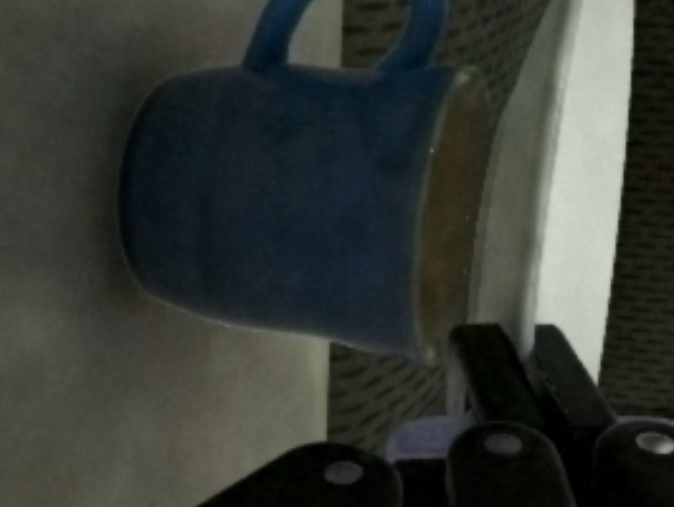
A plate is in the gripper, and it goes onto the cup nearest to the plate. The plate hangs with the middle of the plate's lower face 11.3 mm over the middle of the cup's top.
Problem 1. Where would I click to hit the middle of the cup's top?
(458, 217)

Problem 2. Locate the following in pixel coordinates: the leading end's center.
(504, 257)

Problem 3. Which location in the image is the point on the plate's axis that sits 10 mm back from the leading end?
(555, 263)

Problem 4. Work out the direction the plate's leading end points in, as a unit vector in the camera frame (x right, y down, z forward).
[-0.92, -0.11, 0.37]

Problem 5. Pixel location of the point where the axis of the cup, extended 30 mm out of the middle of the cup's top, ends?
(608, 233)

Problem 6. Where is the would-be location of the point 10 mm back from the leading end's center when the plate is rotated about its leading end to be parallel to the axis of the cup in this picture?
(555, 263)

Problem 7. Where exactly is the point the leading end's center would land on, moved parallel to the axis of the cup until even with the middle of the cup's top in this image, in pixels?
(449, 251)

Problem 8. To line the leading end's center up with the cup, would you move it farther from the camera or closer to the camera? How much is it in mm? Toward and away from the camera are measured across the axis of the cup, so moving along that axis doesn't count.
Unclear from this view: somewhere between 0.0 mm and 11.0 mm farther. I'd look again from closer, or from another side.

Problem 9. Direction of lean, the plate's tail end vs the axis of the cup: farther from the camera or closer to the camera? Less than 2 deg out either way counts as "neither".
neither

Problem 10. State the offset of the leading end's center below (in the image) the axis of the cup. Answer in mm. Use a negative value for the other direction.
7.1

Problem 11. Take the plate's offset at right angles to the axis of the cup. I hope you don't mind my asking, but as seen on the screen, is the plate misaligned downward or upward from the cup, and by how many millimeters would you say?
Downward, 7.1 mm
